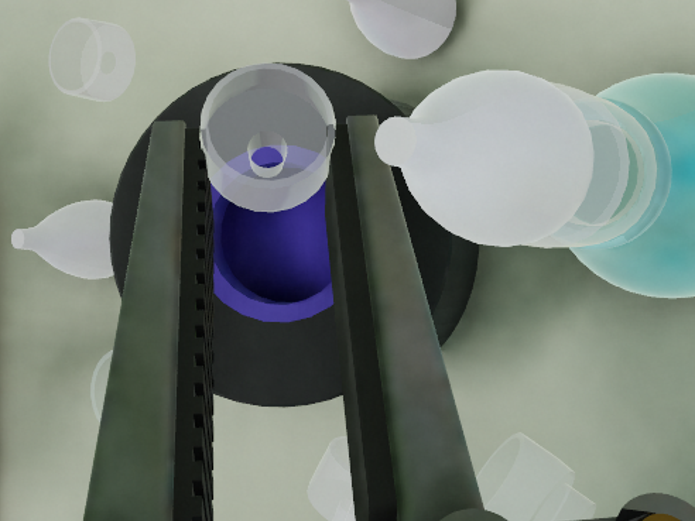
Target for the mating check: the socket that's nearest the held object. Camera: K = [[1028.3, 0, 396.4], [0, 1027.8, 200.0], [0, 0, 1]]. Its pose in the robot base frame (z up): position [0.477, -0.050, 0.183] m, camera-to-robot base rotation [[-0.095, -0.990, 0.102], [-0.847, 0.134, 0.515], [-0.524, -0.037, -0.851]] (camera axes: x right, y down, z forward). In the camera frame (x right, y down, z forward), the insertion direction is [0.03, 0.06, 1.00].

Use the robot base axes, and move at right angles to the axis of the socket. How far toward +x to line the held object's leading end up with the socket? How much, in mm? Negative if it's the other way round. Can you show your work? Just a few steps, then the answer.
Move to the right ≈ -0.1 mm, along [-0.10, -0.86, -0.50]
Move toward the bottom of the picture ≈ 10.8 mm, along [-0.99, 0.10, 0.01]
x: -0.1 × -0.1 + 10.8 × -0.99 = -10.7 mm
So: -10.7
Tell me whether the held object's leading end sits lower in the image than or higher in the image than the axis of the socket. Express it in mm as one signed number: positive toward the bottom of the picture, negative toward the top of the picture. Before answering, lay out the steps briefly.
Leading end at (266, 162), socket at (279, 233)
Gap along the axis ≈ 15.0 mm
Pushed straight in, it lands at (280, 170)
Its miss has a component of 62.6 px toward the top of the picture
Scale that way ≈ 5.8 px/mm
Offset = 62.6 / 5.8 = 10.8 mm
So: -10.8
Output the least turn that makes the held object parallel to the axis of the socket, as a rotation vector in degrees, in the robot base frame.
[-11, -11, -7]
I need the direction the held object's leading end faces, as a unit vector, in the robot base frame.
[-0.18, 0.64, -0.75]
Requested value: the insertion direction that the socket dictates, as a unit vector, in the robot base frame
[0.04, 0.50, -0.87]
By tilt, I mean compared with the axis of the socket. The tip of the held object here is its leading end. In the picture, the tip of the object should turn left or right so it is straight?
right
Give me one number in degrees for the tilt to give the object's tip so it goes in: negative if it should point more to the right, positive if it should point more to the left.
-9°
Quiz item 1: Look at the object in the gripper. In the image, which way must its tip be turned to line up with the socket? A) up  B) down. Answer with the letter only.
A
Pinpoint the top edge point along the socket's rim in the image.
(280, 161)
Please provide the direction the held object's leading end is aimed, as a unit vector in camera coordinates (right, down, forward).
[-0.13, 0.29, 0.95]
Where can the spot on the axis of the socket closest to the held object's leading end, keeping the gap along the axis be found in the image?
(265, 230)
